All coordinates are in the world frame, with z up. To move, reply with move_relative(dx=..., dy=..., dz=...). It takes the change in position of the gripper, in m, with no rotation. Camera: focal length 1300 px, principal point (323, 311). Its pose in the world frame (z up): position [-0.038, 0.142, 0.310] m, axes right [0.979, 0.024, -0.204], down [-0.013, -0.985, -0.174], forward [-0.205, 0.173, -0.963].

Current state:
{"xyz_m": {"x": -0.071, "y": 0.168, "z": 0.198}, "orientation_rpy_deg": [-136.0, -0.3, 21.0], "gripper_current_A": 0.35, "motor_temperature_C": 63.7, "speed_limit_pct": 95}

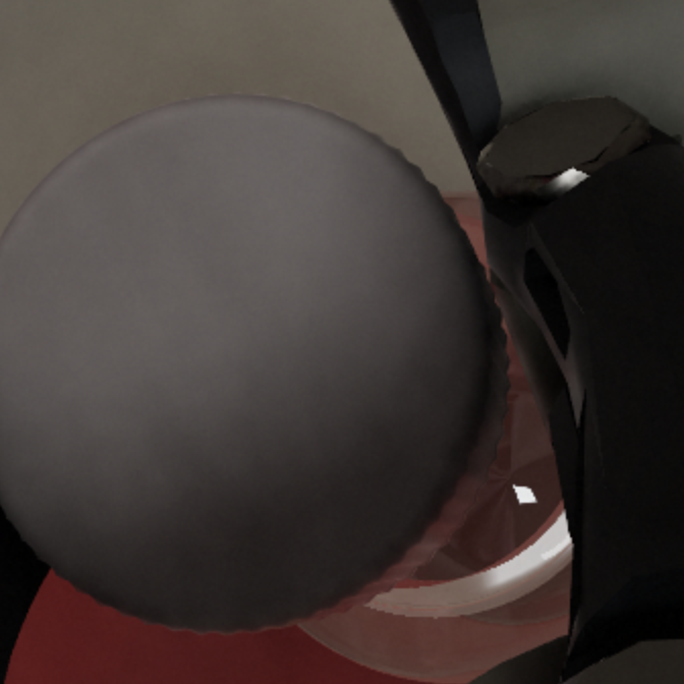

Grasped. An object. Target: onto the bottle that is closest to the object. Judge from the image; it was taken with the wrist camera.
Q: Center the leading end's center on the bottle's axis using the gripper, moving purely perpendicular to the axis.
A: move_relative(dx=0.010, dy=0.000, dz=0.000)
